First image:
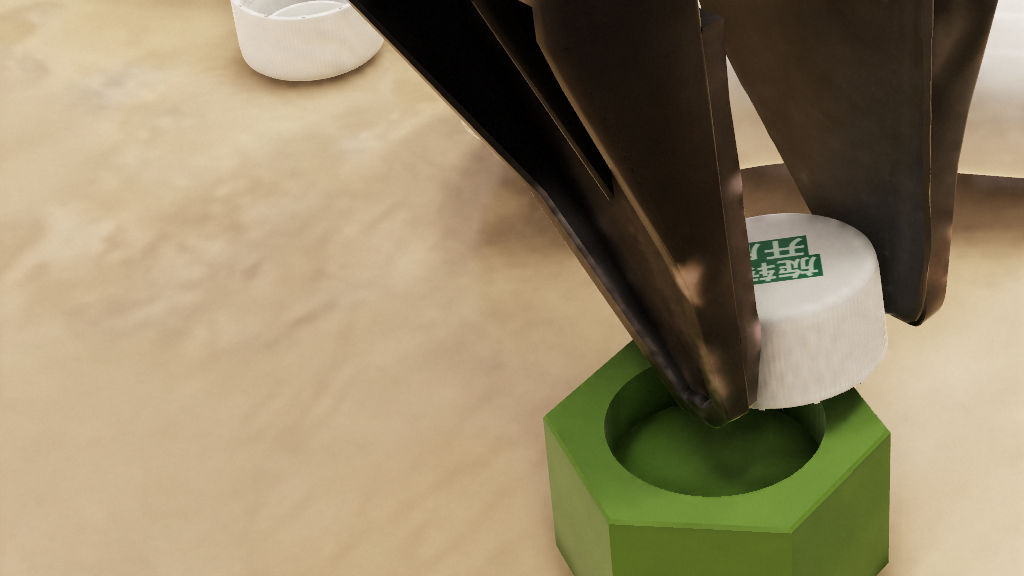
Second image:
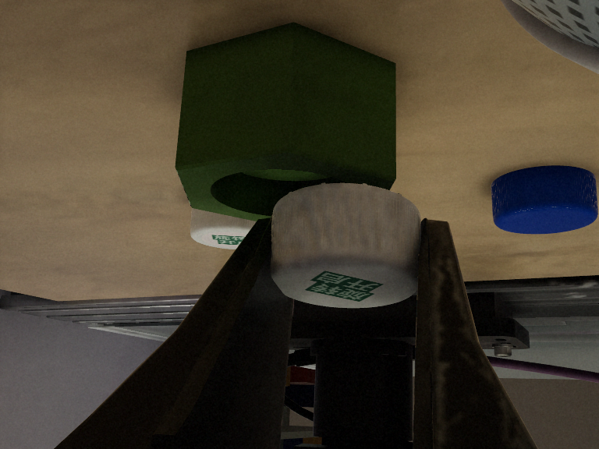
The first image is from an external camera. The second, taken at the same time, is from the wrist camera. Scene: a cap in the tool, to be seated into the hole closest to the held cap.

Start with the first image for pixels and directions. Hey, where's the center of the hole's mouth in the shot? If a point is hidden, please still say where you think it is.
(714, 421)
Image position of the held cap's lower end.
(782, 352)
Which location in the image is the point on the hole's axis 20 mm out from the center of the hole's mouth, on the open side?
(709, 311)
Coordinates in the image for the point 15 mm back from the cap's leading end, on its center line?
(770, 262)
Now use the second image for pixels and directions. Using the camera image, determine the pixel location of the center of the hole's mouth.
(284, 196)
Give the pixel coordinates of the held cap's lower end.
(346, 216)
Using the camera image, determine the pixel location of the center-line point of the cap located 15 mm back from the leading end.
(343, 285)
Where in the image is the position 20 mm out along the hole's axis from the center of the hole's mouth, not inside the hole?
(280, 288)
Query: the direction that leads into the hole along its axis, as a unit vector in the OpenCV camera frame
[0.04, -0.96, 0.28]
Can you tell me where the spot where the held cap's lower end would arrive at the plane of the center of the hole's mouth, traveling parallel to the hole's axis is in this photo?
(346, 193)
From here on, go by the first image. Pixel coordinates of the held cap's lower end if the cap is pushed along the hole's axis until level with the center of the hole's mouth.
(783, 380)
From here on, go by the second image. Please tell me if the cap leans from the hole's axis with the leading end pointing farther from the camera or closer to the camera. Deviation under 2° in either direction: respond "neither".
farther
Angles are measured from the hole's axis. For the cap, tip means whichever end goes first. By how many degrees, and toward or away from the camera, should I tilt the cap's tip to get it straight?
9 degrees, toward the camera.
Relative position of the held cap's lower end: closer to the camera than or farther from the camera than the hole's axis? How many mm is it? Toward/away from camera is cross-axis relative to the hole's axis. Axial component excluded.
closer, 3 mm
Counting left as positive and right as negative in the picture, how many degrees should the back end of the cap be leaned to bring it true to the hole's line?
-2°
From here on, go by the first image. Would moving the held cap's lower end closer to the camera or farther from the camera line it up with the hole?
closer
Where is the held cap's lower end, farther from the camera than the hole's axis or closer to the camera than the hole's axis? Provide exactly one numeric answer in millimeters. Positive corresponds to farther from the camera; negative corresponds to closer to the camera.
9
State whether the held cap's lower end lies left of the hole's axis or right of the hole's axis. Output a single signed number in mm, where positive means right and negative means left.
10
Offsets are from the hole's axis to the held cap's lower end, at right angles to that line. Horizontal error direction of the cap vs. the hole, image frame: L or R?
R
